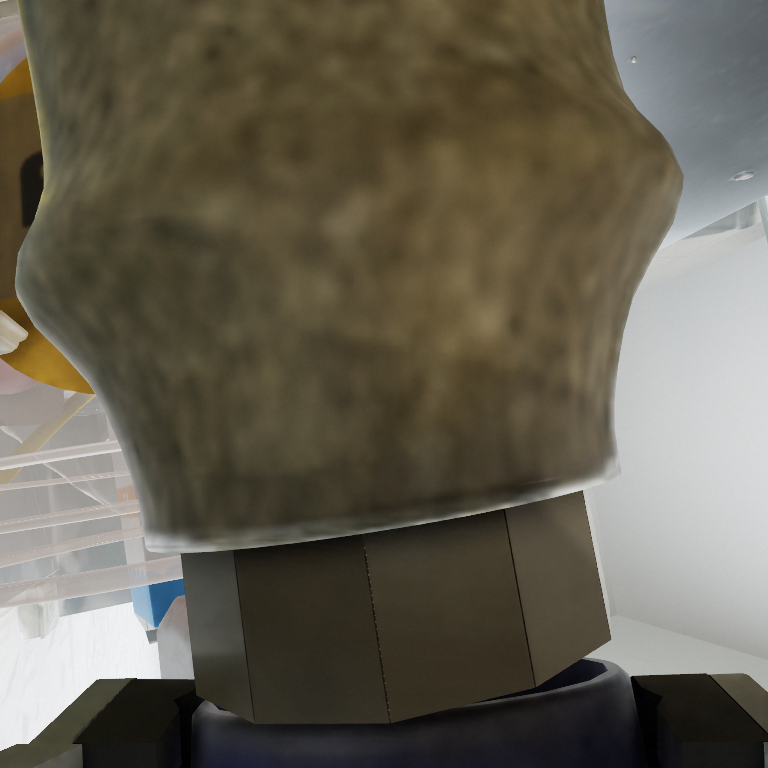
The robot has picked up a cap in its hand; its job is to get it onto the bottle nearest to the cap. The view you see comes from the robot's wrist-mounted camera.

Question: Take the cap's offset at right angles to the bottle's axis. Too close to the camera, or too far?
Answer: Too far.
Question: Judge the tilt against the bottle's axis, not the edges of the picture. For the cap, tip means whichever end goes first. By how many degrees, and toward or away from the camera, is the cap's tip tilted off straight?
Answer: 13.5 degrees, away from the camera.
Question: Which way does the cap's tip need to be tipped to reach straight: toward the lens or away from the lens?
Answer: Toward the lens, by 13.5°.
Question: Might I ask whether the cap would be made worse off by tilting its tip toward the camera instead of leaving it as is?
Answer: No
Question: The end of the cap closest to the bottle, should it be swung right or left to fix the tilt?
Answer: It should be swung left.
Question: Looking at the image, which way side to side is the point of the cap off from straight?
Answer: Right
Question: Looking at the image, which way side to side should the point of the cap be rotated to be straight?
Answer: Left
